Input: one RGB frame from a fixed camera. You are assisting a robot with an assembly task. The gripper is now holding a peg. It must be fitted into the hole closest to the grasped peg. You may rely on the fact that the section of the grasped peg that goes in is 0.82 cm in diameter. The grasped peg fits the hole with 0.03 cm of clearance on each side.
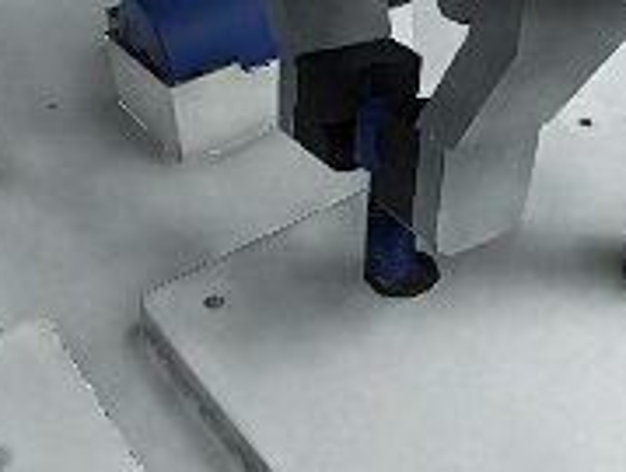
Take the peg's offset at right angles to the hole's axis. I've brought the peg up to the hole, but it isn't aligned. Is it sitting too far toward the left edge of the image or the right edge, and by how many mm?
The left edge, 2 mm
